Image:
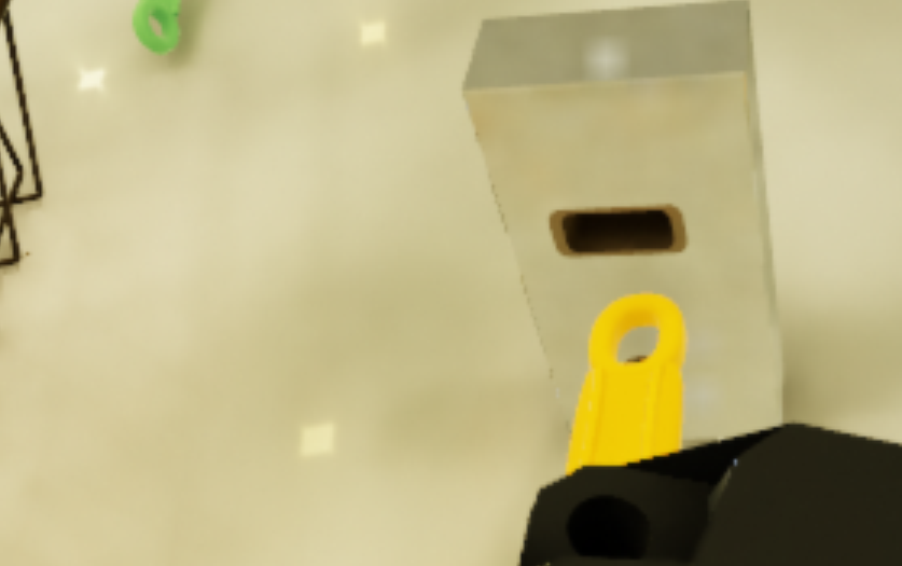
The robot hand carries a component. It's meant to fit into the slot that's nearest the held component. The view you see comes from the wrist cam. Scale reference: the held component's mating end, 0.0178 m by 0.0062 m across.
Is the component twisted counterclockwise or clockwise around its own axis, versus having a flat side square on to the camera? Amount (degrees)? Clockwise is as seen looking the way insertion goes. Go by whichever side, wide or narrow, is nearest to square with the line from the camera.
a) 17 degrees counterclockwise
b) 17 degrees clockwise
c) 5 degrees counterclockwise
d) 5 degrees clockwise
a
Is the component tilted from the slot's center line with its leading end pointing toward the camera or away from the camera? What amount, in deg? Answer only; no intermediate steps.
away, 7 degrees
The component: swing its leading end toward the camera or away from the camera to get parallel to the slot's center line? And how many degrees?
toward, 7 degrees
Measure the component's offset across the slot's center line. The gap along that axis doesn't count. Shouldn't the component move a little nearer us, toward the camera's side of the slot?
No
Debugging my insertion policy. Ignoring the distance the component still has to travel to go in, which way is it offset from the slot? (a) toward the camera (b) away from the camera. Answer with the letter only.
a
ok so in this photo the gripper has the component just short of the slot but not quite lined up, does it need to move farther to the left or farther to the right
farther to the left
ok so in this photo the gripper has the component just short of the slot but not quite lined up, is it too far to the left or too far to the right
too far to the right
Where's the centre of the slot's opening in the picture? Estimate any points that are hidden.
(618, 231)
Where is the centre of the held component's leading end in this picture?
(643, 302)
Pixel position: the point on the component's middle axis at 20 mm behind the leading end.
(633, 375)
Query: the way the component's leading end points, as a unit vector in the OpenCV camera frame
[0.10, -0.66, 0.75]
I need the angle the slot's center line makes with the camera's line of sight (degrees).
45 degrees
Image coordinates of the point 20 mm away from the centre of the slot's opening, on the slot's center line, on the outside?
(607, 303)
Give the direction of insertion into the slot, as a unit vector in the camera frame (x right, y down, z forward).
[0.10, -0.74, 0.67]
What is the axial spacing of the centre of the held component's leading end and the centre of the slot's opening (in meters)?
0.0224 m
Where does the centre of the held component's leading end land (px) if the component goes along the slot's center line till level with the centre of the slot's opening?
(652, 221)
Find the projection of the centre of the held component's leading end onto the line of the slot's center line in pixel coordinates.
(606, 312)
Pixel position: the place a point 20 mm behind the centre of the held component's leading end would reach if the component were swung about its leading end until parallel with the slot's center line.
(633, 384)
